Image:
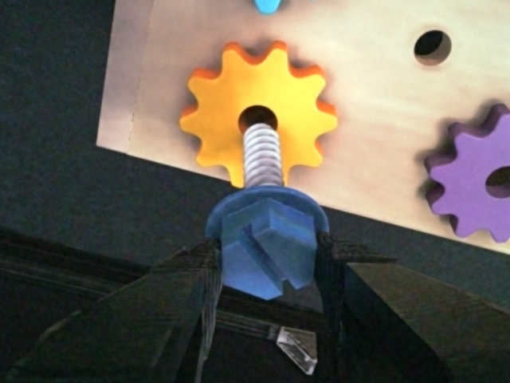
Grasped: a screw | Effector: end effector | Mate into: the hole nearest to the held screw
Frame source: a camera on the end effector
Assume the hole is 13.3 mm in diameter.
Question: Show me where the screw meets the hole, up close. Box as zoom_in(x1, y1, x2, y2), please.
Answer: zoom_in(180, 50, 360, 230)
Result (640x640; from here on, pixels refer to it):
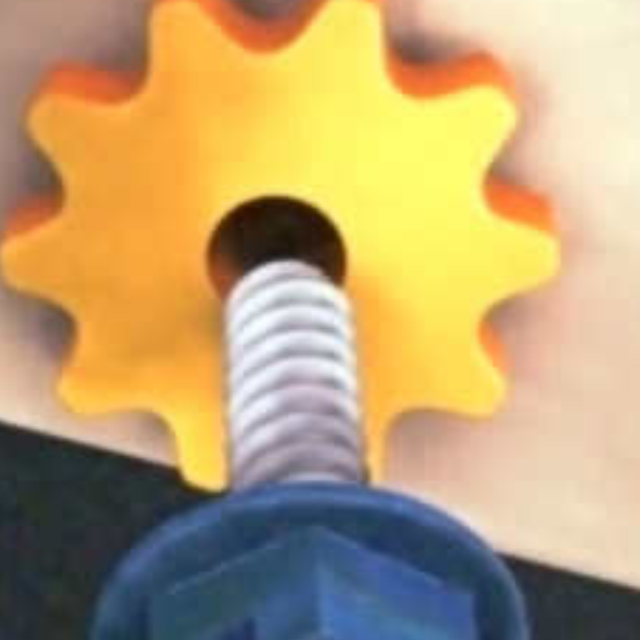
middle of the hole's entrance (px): (276, 262)
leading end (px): (281, 307)
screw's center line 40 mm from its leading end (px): (296, 592)
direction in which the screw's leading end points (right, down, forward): [-0.03, -0.65, 0.76]
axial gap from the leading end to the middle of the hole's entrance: 1.3 mm
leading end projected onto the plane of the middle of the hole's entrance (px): (281, 301)

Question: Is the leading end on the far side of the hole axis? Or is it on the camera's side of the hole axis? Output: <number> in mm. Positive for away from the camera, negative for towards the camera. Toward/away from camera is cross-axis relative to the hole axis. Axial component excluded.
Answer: 4.1

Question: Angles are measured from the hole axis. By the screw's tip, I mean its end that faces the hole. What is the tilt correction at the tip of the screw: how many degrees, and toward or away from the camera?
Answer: 8° away from the camera

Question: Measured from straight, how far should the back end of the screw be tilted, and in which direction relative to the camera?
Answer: 8°, toward the camera

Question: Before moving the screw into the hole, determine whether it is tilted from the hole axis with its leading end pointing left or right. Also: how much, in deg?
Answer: left, 5°

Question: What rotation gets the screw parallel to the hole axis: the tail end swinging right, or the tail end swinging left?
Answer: left

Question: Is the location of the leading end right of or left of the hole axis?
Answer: right

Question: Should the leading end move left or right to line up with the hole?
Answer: left
